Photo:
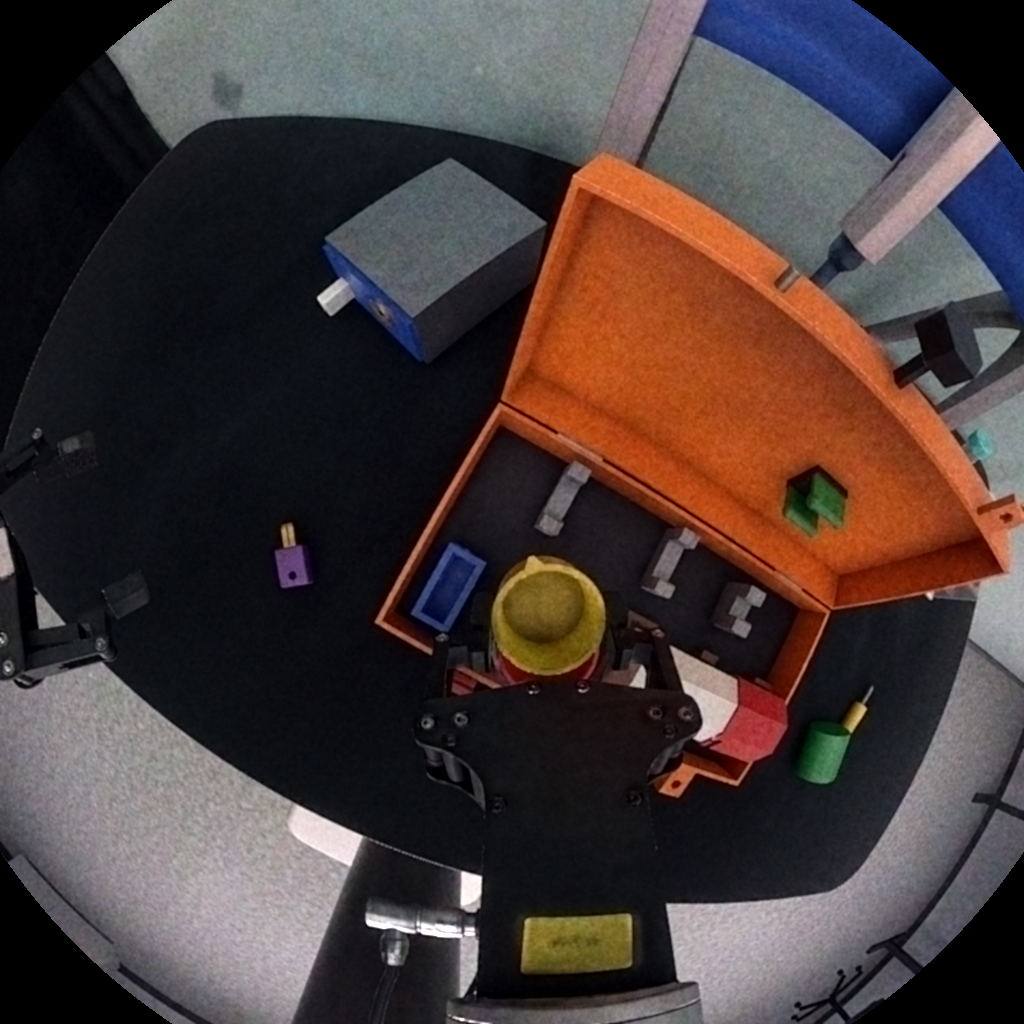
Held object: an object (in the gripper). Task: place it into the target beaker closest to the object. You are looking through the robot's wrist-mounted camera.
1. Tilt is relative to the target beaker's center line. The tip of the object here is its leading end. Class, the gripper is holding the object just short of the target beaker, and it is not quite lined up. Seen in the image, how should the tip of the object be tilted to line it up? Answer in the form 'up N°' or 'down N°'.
down 2°

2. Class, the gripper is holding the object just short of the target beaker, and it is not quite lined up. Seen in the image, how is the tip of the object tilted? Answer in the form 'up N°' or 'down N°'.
up 2°

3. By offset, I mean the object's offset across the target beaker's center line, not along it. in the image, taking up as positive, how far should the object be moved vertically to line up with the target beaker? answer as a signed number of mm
-28.3 mm

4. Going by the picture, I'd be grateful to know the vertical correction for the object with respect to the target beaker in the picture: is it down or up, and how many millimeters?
Down, 28.3 mm

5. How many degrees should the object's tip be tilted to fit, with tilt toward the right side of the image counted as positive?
-4°

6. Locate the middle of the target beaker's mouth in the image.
(549, 650)

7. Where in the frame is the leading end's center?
(543, 602)

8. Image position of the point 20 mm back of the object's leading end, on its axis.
(545, 610)

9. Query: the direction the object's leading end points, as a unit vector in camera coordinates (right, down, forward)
[0.02, 0.03, 1.00]

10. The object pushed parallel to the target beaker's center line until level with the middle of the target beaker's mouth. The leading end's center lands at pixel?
(541, 600)

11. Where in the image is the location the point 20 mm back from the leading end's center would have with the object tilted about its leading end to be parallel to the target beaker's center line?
(549, 608)
